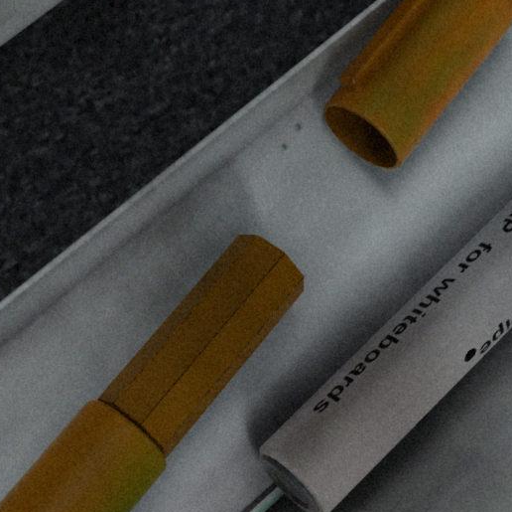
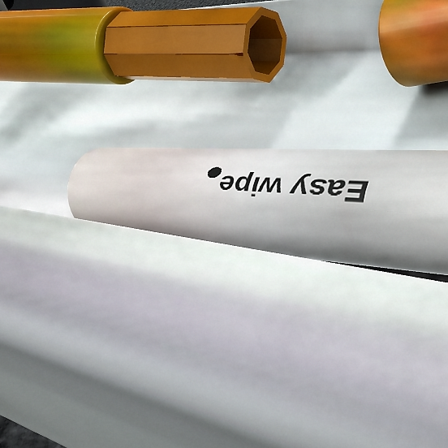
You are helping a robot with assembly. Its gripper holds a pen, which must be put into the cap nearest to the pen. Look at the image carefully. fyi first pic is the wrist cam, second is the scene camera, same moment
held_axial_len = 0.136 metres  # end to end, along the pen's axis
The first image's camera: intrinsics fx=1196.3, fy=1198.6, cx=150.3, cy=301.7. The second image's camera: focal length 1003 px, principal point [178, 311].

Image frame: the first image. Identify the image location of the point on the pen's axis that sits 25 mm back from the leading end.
[174, 377]
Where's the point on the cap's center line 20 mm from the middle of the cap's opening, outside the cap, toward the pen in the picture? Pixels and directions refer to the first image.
[286, 226]
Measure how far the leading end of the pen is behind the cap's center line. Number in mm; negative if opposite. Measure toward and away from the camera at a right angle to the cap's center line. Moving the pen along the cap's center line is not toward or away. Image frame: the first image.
-3.4
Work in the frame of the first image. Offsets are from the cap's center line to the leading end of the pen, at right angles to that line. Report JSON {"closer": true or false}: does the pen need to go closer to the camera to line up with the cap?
{"closer": false}
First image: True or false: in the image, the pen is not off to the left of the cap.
True
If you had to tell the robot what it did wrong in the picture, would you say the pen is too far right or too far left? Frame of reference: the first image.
I'd say it's too far right.
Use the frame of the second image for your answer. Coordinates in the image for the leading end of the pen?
[265, 45]
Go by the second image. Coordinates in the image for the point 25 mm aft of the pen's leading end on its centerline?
[164, 45]
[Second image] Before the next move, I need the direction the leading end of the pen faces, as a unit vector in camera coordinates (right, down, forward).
[0.75, 0.17, -0.64]
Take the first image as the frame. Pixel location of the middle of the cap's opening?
[360, 137]
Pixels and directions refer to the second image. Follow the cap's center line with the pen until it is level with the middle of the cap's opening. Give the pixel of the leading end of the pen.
[394, 18]
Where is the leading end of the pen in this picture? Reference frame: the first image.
[271, 263]
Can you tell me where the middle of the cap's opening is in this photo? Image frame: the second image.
[403, 37]
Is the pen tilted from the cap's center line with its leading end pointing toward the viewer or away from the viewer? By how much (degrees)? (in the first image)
9° away
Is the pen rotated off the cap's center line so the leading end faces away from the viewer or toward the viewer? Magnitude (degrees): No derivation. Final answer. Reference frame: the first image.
9° away
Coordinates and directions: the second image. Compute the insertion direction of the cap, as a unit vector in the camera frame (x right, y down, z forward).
[0.73, 0.02, -0.68]
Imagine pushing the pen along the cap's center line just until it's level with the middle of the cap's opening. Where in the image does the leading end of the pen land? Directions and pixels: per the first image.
[374, 139]
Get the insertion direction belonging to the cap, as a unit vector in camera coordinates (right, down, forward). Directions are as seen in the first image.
[0.64, -0.75, 0.14]
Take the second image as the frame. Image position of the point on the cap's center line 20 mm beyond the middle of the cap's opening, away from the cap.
[305, 56]
